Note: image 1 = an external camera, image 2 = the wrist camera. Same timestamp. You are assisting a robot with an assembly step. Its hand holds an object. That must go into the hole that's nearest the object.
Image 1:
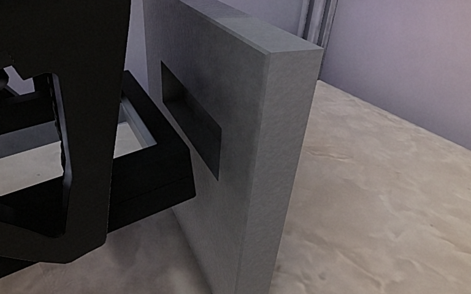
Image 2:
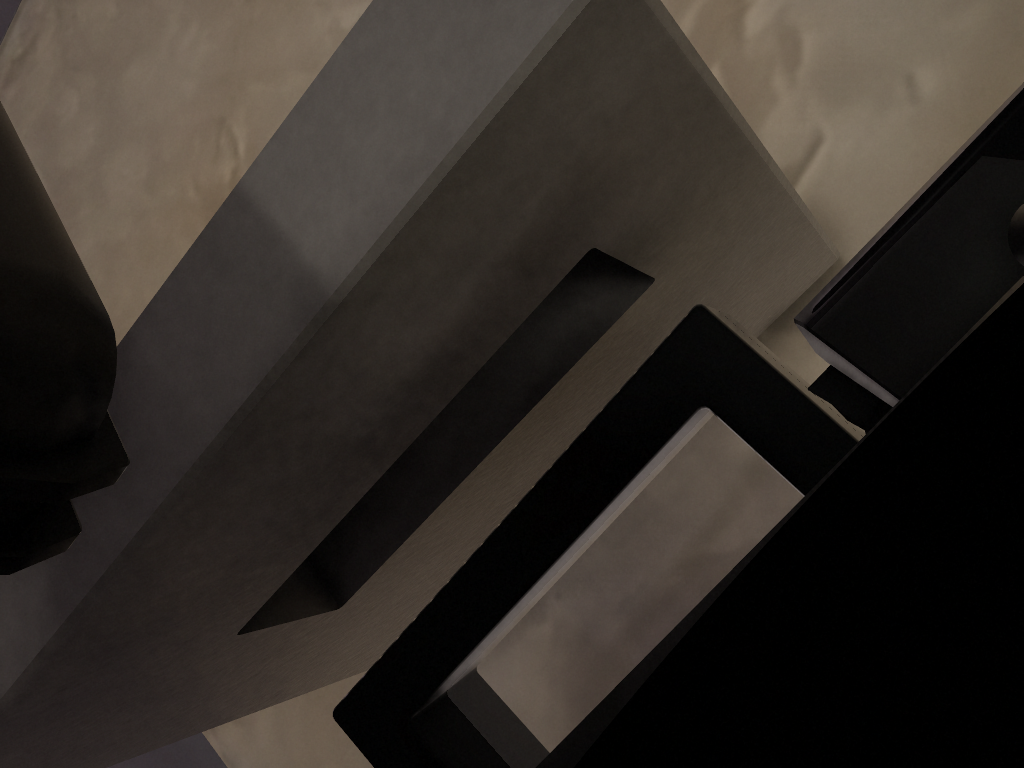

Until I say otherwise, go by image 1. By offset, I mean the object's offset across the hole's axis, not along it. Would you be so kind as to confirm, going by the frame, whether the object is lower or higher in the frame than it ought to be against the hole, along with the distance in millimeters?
Lower, 3.3 mm
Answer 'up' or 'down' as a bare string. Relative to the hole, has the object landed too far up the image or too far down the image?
down
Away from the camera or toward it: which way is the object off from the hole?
toward
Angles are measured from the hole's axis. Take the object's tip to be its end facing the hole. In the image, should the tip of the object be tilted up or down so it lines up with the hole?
down
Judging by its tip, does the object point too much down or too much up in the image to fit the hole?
up
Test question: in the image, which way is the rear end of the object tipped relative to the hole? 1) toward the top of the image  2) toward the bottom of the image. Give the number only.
2
